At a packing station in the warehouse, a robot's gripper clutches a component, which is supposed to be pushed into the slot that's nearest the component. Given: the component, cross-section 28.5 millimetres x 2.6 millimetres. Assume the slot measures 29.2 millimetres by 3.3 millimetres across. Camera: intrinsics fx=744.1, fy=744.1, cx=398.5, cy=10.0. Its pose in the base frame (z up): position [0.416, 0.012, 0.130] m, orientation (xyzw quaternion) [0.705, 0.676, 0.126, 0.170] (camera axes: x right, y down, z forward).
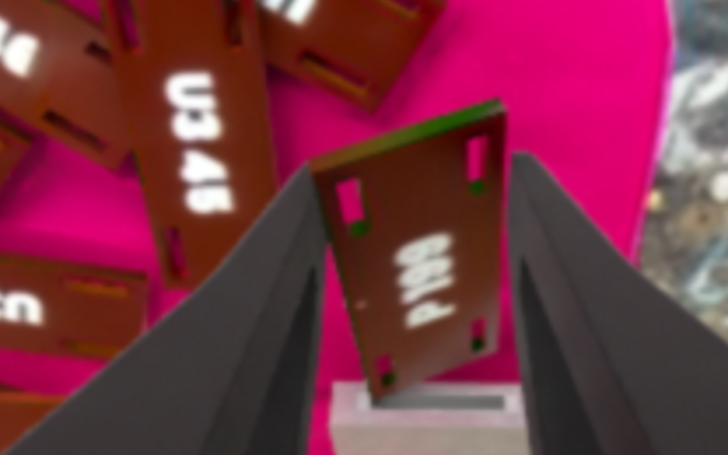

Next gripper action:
Tilt the component's rear end 7 degrees further from the camera, pivoting on its leading end. Roll it 21 degrees clockwise, as seen from its rear end. Shift the component 2.1 mm nearer to the camera. Then guide it straight in.
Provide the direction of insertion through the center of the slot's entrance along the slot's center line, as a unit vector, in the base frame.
[0.98, 0.00, -0.20]
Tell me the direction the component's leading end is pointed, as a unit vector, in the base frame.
[0.95, 0.01, -0.32]
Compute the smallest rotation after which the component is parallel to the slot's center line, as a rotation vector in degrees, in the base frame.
[0, -7, 0]
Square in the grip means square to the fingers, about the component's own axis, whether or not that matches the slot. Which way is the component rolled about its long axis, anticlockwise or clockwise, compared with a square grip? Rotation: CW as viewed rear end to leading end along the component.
anticlockwise
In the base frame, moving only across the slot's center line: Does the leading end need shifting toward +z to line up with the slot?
yes
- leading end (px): (433, 369)
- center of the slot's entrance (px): (437, 402)
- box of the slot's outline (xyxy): [369, 393, 505, 410]
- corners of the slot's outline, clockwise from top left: (370, 393), (504, 395), (505, 410), (369, 408)
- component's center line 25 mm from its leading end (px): (427, 315)
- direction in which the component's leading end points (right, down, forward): [0.07, 0.73, 0.68]
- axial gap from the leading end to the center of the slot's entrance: 9.4 mm
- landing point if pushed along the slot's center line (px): (434, 392)
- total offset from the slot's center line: 2.1 mm
